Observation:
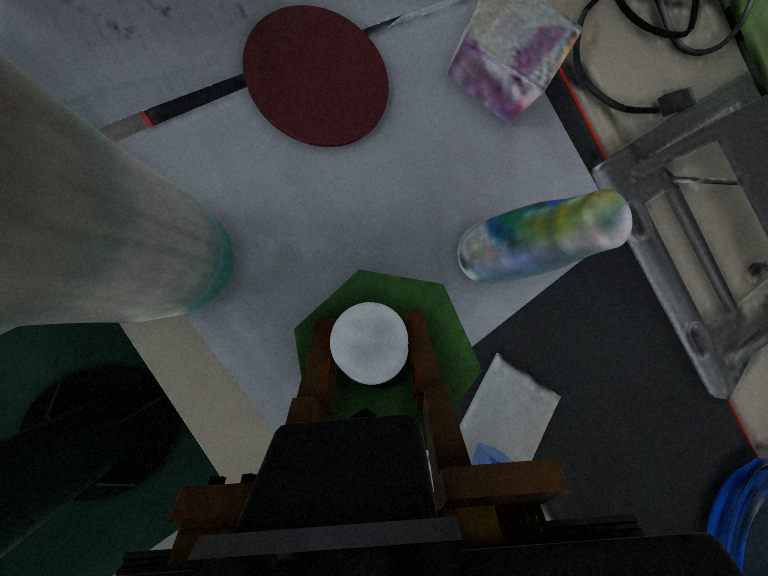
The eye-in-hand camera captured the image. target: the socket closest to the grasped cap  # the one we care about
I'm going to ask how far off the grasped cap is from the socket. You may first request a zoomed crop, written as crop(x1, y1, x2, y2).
crop(300, 260, 460, 420)
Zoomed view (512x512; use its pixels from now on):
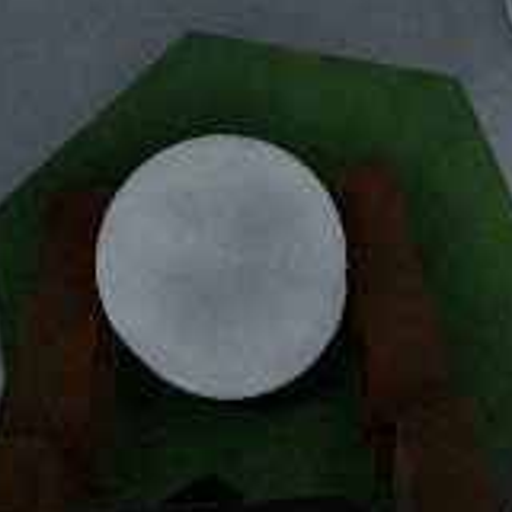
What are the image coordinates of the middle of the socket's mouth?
[264, 282]
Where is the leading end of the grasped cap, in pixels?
[230, 277]
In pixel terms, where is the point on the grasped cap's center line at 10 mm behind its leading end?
[223, 261]
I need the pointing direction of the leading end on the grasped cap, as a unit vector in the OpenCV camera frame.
[0.05, 0.39, 0.92]
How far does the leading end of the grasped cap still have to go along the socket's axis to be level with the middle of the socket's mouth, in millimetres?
Unclear from nearly end-on: probably 3 to 17 mm. A look from the side would settle it.
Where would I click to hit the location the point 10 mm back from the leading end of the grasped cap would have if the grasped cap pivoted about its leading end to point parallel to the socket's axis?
[222, 255]
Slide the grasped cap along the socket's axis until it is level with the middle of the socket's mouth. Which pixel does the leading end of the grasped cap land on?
[236, 291]
